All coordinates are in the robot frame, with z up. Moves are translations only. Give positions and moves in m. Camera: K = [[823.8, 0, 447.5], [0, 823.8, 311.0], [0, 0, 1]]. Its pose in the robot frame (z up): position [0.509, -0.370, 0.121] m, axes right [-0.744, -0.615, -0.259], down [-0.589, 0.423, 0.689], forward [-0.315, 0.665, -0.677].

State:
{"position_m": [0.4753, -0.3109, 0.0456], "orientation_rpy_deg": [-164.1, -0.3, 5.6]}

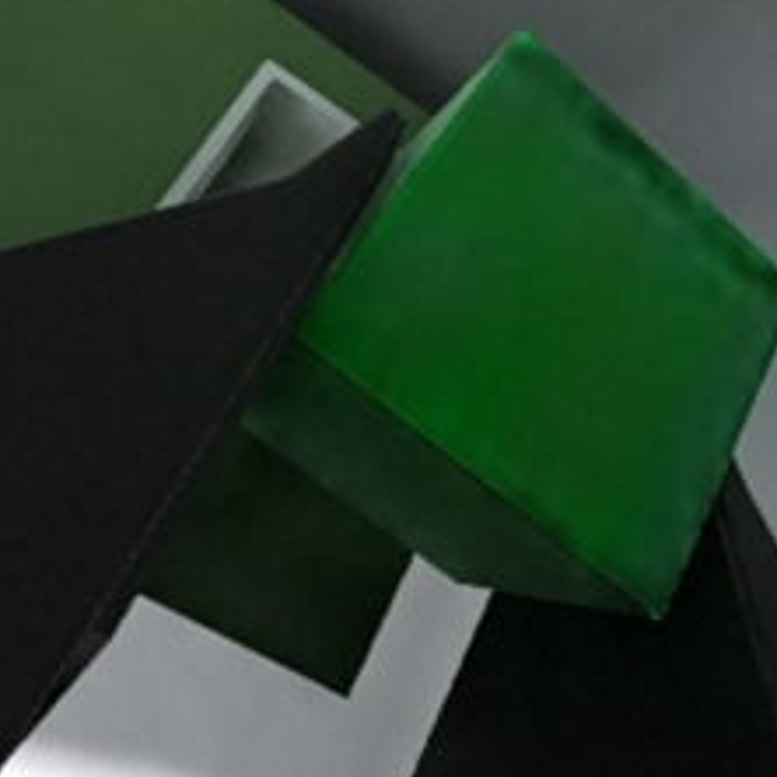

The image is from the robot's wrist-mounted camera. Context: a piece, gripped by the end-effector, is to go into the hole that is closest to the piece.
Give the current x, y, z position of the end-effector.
[0.4753, -0.3109, 0.0456]
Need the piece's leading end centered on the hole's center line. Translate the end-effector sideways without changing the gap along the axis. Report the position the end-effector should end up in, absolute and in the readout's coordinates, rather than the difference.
[0.4918, -0.3116, 0.0381]
